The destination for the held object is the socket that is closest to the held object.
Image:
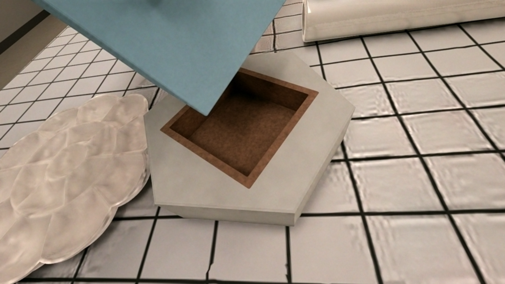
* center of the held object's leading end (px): (210, 47)
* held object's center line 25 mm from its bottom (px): (175, 8)
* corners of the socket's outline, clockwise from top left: (168, 127), (230, 68), (309, 94), (247, 177)
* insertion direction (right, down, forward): [0.17, 0.54, 0.82]
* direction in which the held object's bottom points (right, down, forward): [0.51, 0.39, 0.77]
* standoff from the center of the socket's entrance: 42.3 mm
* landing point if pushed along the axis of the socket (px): (230, 100)

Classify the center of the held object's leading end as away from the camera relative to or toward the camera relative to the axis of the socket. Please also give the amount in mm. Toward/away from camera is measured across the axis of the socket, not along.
away, 13.7 mm

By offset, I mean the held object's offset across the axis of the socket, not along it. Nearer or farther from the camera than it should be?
farther

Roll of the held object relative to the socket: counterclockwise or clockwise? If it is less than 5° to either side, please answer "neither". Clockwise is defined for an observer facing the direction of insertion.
clockwise

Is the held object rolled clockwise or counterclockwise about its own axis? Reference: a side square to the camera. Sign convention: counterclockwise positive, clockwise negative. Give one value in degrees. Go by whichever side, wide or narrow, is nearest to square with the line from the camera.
19

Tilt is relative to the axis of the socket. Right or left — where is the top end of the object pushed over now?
It is pushed over to the left.

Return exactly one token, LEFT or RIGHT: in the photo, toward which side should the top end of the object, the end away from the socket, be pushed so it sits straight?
RIGHT

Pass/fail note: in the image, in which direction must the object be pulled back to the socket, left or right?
Right

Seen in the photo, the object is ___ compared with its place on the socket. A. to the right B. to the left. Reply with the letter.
B
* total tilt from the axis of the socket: 22°
